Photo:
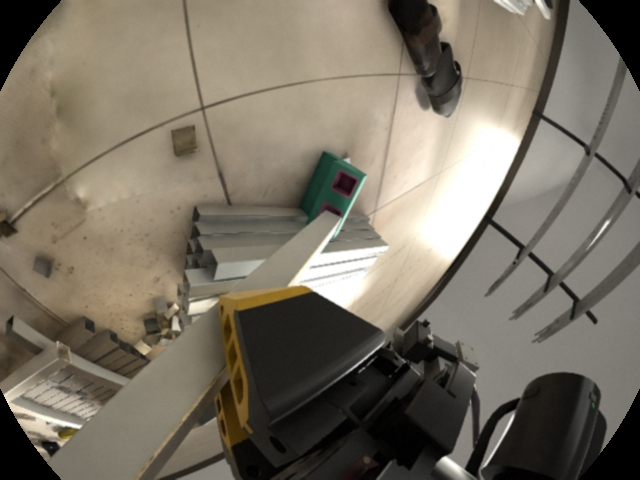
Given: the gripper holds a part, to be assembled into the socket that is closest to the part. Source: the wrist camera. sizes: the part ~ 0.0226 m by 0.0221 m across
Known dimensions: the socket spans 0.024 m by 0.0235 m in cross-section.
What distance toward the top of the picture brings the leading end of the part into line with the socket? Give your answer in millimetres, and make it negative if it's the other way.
4.3

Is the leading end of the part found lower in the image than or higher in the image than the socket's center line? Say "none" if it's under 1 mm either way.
Lower

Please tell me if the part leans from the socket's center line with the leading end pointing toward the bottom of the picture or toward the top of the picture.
Down

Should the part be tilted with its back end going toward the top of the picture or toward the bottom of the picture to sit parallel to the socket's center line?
Down

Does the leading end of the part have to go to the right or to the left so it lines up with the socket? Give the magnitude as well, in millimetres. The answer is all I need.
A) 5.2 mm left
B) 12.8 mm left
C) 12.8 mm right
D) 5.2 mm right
A

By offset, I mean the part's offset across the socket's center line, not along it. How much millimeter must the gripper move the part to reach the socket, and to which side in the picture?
5.2 mm to the left

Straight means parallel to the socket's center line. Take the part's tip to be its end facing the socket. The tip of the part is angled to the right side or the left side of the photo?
It is angled to the left side.

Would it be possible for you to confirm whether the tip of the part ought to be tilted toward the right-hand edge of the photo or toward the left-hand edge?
It ought to be tilted toward the right-hand edge.

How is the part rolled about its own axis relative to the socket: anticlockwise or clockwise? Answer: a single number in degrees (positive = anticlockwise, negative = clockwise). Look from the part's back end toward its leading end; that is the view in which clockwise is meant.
2

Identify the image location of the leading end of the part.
(330,221)

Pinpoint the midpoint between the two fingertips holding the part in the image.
(228,312)

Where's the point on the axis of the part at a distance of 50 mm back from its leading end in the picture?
(320,232)

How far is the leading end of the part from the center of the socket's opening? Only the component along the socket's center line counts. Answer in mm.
Hard to tell from this far: probably 0 to 20 mm. A closer look would help.

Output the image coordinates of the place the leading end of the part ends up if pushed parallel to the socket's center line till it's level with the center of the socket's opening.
(333,219)

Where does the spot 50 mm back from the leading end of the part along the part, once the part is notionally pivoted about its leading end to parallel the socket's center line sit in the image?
(315,233)
